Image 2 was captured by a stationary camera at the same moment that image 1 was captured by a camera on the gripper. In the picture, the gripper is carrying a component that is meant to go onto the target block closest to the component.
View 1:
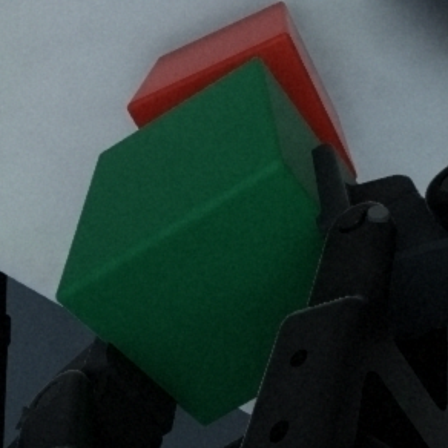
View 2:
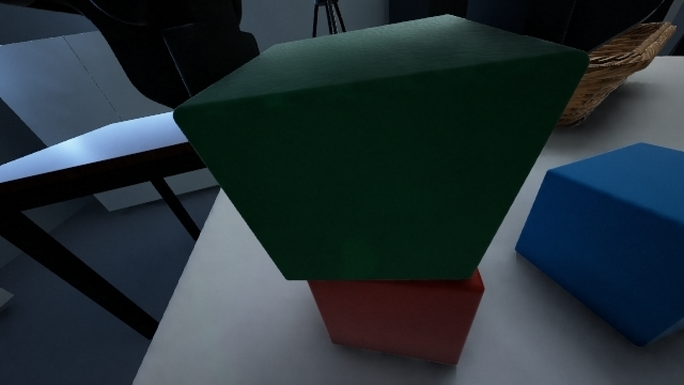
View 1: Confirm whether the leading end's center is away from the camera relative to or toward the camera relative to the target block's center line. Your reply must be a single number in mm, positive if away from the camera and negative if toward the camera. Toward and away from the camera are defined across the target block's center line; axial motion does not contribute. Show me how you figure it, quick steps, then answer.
View 1: leading end at [229, 167], target block at [245, 145]
View 2: leading end at [370, 213], target block at [387, 219]
Let g be the gap along the axis, d the offset away from view 1's camera, and s the offset to the right in view 1
s ≈ -3.8 mm
In view 1 it looks 6.4 mm out along the axis: 0.42 g + 0.91 d + 0.02 s = 6.4
In view 2 it looks 2.2 mm out along the axis: 0.75 g - 0.54 d - 0.39 s = 2.2
Solving: g = 4.6 mm, d = 5.0 mm
=> 5.0
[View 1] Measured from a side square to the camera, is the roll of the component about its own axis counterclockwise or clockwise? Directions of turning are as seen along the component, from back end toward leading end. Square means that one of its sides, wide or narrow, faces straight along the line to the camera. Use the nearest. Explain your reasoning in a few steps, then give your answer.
Across its leading end, its midline runs from [153, 213] to [306, 120]
Square to the camera, that would run from [135, 176] to [318, 159]
So it's rolled about 31° counterclockwise
=> counterclockwise
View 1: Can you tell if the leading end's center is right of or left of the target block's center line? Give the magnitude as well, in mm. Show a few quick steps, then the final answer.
Leading end at [229, 167], target block at [245, 145]
Gap along the axis ≈ 4.6 mm
Pushed straight on, it lands at [230, 160]
Its miss has a component of 13.5 px left
Scale that way ≈ 3.55 px/mm
Offset = 13.5 / 3.55 = 3.8 mm
=> left, 3.8 mm
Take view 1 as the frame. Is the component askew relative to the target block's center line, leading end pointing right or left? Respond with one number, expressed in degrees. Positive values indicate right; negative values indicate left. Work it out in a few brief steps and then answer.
Leading end at [229, 167]
30 mm back along its center line: [233, 241]
If it were straight, that would be at [220, 228]
The difference has a component of 14.6 px right
At about 4.42 px/mm, that's 14.6 / 4.42 = 3.3 mm
Its back end leans asin(3.3 / 30) = 6° that way, so its leading end points left
=> -6
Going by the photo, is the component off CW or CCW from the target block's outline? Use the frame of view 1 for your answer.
It's off 7° CCW.
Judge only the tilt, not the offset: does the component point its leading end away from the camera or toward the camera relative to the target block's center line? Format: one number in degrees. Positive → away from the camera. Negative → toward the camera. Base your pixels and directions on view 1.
-6
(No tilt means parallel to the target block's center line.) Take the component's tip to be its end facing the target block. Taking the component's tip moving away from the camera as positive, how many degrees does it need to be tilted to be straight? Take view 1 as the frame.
6°
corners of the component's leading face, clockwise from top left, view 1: [96, 153], [258, 53], [348, 180], [204, 266]
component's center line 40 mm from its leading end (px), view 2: [359, 97]
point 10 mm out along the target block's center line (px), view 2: [386, 197]
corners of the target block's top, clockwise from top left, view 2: [337, 184], [449, 182], [488, 290], [300, 272]
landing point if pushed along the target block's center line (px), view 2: [371, 223]
